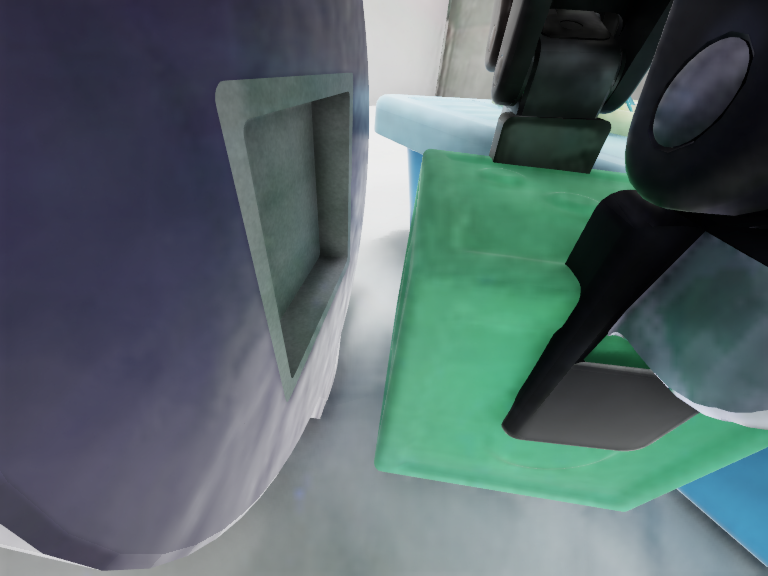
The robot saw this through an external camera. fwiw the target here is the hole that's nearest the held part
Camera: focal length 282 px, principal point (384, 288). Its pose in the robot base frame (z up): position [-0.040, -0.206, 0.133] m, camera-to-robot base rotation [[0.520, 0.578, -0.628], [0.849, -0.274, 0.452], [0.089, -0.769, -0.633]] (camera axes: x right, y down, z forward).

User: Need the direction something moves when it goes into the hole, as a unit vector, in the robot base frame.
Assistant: [-0.64, -0.77, 0.00]

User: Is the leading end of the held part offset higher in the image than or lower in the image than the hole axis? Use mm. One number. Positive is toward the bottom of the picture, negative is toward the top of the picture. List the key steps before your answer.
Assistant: Leading end at (399, 298), hole at (322, 227)
Gap along the axis ≈ 22.9 mm
Pushed straight in, it lands at (303, 282)
Its miss has a component of 57.3 px toward the bottom of the picture
Scale that way ≈ 4.0 px/mm
Offset = 57.3 / 4.0 = 14.3 mm
Answer: 14.3

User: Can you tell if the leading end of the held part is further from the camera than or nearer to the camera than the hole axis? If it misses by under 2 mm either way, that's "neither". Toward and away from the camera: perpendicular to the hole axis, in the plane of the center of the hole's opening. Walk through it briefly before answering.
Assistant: Leading end at (399, 298), hole at (322, 227)
Gap along the axis ≈ 22.9 mm
Pushed straight in, it lands at (303, 282)
Its miss has a component of 10.9 px nearer to the camera
Scale that way ≈ 1.28 px/mm
Offset = 10.9 / 1.28 = 8.5 mm
Answer: nearer

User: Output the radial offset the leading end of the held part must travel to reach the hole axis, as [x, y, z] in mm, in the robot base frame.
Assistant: [-11.7, 9.7, 6.9]

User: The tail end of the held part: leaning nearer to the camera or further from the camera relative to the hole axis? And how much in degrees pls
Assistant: 1° further

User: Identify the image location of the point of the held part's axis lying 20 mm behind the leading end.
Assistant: (485, 312)

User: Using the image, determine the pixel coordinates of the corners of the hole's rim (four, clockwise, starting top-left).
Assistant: (240, 120), (349, 91), (347, 259), (291, 381)

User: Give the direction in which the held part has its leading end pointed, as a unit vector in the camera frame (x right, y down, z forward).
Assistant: [-0.99, -0.16, 0.04]

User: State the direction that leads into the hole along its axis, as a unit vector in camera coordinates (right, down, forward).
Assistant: [-0.99, -0.16, 0.06]

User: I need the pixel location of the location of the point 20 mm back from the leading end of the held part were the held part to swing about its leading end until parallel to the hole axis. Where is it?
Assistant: (485, 312)

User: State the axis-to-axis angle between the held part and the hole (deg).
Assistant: 1
